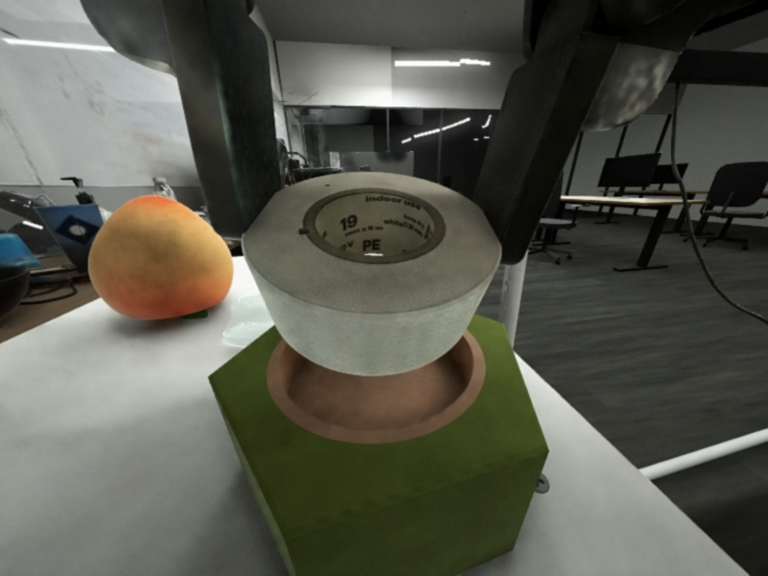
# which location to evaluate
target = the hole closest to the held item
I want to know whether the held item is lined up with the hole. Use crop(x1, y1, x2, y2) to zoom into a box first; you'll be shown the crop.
crop(220, 136, 660, 576)
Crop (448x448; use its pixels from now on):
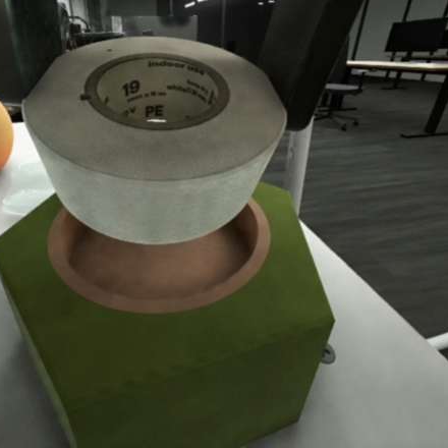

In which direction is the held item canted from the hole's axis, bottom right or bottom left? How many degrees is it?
3° left

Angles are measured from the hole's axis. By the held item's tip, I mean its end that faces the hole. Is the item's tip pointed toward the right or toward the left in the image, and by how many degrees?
Toward the left, 3°

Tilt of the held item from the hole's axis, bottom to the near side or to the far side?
Far side

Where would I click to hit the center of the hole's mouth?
[159, 212]

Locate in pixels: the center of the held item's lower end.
[156, 149]

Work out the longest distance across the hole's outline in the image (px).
198

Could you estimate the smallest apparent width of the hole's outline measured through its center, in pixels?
127

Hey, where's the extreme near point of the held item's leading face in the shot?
[156, 245]

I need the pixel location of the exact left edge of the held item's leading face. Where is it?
[54, 149]

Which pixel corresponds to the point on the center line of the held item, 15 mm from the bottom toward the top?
[157, 103]

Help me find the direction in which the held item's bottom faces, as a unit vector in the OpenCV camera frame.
[-0.05, 0.70, 0.72]

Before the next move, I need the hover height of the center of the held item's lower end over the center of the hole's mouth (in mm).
20.9

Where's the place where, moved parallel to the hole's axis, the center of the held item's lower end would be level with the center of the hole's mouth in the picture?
[158, 212]
